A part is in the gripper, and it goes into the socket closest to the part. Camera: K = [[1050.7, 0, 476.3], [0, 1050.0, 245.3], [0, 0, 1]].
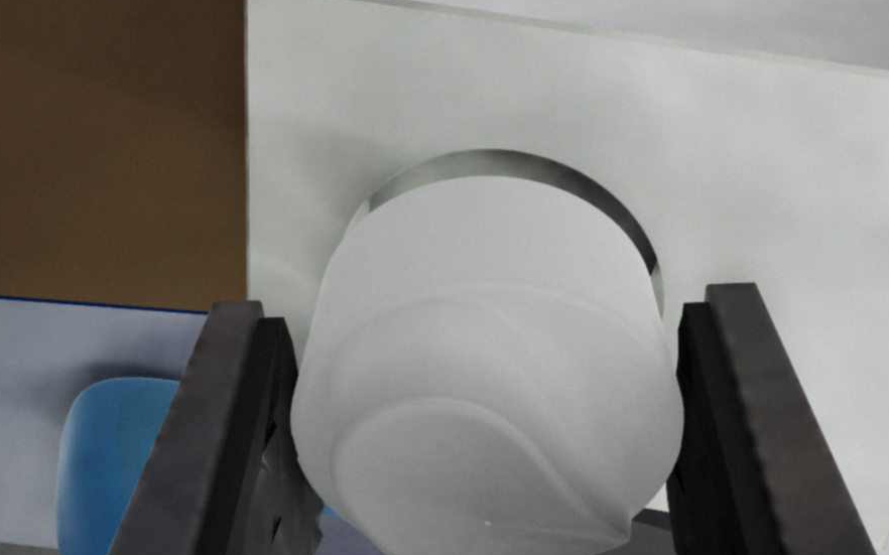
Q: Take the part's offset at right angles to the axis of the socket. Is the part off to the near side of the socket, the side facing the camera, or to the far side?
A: near

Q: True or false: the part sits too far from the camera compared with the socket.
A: False

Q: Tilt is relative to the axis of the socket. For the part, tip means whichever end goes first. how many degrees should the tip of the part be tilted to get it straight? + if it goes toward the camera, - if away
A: -3°

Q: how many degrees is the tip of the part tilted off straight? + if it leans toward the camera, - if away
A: +3°

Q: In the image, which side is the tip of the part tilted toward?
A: Left
